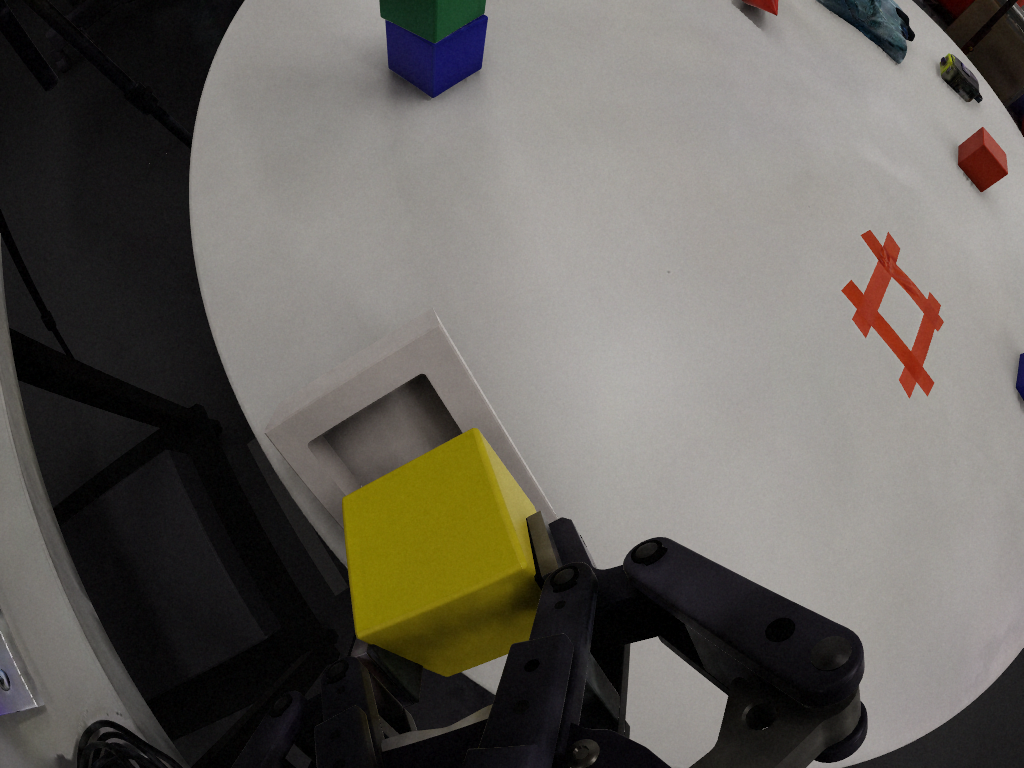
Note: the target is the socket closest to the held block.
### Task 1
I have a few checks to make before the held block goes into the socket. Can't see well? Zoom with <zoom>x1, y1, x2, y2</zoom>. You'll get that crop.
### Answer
<zoom>160, 230, 640, 710</zoom>
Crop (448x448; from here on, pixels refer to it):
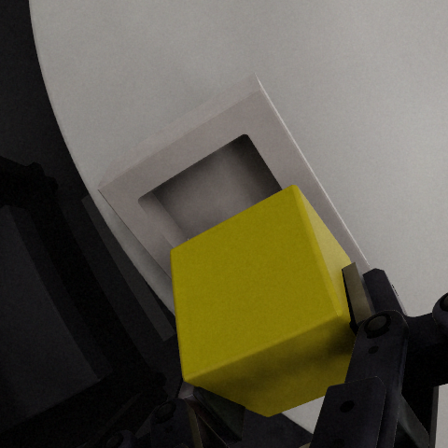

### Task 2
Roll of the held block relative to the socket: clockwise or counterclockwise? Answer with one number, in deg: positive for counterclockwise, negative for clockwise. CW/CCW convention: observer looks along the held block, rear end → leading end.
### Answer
0

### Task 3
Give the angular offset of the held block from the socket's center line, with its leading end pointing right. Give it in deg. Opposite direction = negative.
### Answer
-4

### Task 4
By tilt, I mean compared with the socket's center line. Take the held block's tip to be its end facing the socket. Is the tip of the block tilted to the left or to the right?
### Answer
The tip is tilted to the left.

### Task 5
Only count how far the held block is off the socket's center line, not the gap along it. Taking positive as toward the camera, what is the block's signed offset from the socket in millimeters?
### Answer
-5.8 mm

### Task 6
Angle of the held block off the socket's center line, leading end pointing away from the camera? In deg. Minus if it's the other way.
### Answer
-18

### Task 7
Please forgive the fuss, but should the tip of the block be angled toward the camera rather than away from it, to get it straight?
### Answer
No

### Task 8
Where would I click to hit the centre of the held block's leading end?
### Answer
x=264, y=254

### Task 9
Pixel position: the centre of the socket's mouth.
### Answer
x=225, y=217

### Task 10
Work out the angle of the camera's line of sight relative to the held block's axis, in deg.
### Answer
51°

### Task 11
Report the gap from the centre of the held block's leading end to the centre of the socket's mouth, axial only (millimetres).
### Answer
21.4 mm

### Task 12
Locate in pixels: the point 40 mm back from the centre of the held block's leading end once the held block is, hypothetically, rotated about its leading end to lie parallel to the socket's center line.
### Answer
x=280, y=327

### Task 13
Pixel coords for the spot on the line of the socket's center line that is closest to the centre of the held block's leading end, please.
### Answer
x=227, y=246

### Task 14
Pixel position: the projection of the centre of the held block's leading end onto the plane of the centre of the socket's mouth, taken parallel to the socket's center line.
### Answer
x=258, y=226

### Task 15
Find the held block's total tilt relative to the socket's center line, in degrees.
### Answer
19°
